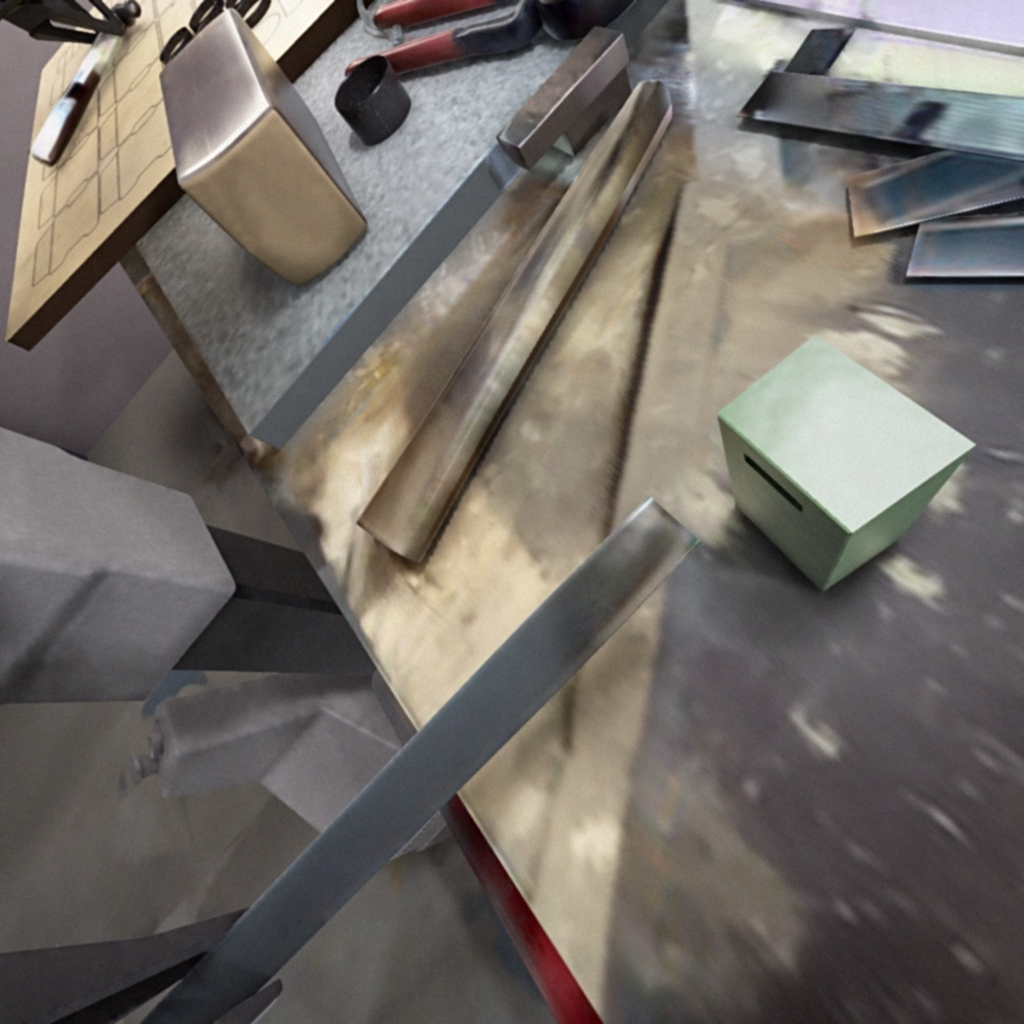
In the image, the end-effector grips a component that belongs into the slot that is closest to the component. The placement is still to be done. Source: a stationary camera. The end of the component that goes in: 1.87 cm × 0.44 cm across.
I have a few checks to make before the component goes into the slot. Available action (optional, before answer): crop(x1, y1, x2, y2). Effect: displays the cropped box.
crop(420, 270, 890, 740)
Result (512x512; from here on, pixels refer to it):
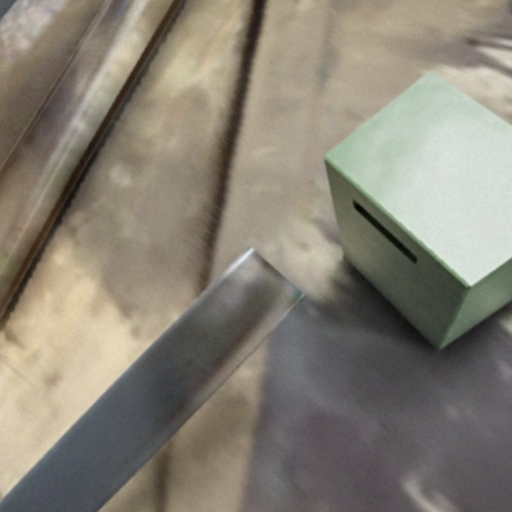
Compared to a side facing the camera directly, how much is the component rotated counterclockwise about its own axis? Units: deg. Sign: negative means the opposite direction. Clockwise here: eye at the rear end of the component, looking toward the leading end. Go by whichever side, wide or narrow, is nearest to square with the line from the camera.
-6
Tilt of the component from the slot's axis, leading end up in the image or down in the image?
up
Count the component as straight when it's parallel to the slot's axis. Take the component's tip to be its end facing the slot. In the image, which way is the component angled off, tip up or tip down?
Tip up
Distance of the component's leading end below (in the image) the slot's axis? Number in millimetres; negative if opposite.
-7.6
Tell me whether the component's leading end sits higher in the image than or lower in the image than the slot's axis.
higher
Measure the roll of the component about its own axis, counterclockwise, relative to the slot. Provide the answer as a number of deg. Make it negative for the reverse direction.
-25
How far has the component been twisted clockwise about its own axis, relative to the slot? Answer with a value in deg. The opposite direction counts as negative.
25
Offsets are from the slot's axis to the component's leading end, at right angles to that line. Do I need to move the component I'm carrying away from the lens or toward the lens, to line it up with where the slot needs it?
I need to move it away from the lens.
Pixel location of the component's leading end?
[277, 271]
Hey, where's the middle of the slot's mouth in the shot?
[383, 231]
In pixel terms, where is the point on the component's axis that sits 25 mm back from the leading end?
[205, 344]
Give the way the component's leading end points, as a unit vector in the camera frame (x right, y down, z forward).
[0.67, -0.73, -0.15]
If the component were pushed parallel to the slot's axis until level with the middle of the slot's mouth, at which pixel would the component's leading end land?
[362, 205]
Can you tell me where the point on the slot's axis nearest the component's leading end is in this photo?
[297, 295]
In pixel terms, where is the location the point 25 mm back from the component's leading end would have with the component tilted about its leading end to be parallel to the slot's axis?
[195, 333]
